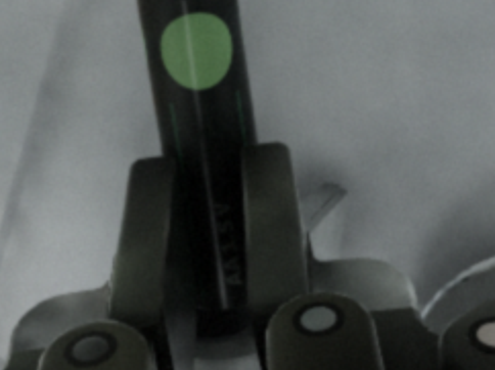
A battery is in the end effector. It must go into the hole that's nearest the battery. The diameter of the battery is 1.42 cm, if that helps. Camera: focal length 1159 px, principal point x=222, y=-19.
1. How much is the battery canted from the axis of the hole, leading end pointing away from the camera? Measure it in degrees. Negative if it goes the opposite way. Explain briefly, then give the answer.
If it were straight, the battery would be seen about 56° from end-on
It's seen about 59° from end-on
Its rear end leans 59 - 56 = 3° away from the camera, so its leading end points toward the camera
Answer: -3

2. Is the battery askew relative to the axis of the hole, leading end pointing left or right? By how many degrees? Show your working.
Leading end at x=231, y=288
30 mm back along its center line: x=203, y=106
If it were straight, that would be at x=252, y=110
The difference has a component of 48.5 px left
At about 6.95 px/mm, that's 48.5 / 6.95 = 7.0 mm
Its rear end leans asin(7.0 / 30) = 13° that way, so its leading end points right
Answer: 13° right

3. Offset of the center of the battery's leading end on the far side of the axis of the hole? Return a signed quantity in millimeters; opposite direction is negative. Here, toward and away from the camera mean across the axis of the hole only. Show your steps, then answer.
Leading end at x=231, y=288, hole at x=206, y=306
Gap along the axis ≈ 3.3 mm
Pushed straight in, it lands at x=229, y=307
Its miss has a component of 1.8 px away from the camera
Scale that way ≈ 3.9 px/mm
Offset = 1.8 / 3.9 = 0.5 mm
Answer: 0.5

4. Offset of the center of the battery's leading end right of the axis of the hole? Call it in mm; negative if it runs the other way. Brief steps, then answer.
Leading end at x=231, y=288, hole at x=206, y=306
Gap along the axis ≈ 3.3 mm
Pushed straight in, it lands at x=229, y=307
Its miss has a component of 23.4 px right
Scale that way ≈ 6.55 px/mm
Offset = 23.4 / 6.55 = 3.6 mm
Answer: 3.6
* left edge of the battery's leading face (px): x=185, y=293
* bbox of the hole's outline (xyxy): [156, 277, 255, 337]
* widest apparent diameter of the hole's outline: 99 px
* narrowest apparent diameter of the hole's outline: 59 px
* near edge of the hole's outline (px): x=202, y=337
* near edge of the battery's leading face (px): x=228, y=315
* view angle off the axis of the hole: 55°
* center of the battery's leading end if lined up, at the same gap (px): x=208, y=287
